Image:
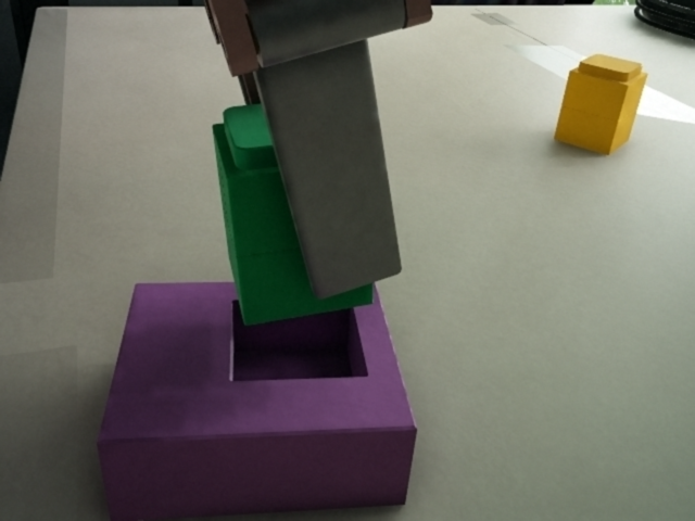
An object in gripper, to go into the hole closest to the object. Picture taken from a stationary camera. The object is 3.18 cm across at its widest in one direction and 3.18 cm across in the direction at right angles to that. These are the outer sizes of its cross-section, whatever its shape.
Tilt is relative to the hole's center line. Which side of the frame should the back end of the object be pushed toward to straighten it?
Right
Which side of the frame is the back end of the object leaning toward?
Left
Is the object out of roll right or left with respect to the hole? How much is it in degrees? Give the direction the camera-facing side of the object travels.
right, 8°
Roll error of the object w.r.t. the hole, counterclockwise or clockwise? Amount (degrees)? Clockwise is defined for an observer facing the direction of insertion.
counterclockwise, 8°
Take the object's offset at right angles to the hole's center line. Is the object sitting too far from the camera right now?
Yes
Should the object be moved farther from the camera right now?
No
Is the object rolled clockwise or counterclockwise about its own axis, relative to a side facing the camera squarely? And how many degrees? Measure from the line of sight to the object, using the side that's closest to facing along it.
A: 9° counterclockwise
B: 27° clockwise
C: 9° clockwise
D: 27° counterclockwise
A
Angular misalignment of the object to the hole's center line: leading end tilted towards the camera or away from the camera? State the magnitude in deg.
0°
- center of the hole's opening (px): (295, 335)
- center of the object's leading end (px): (297, 279)
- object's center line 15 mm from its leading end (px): (294, 229)
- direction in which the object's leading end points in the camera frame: [0.02, 0.84, 0.54]
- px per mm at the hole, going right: 3.8
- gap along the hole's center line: 13 mm
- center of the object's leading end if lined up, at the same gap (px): (297, 293)
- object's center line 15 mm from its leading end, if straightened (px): (299, 229)
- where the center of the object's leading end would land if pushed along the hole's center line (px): (296, 321)
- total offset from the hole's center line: 6 mm
